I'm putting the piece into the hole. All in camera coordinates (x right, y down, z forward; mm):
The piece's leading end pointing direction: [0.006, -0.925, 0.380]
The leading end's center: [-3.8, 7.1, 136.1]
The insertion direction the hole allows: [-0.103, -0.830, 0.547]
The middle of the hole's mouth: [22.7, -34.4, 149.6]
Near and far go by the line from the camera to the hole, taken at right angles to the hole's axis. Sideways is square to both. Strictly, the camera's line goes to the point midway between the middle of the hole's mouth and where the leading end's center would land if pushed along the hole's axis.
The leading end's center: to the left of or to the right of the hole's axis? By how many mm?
32 mm left
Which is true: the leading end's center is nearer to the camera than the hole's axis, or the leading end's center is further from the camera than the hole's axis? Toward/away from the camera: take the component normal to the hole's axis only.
Further
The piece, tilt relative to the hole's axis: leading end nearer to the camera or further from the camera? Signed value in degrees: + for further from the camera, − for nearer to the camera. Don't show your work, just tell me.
-10
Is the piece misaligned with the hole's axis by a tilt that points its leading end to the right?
Yes
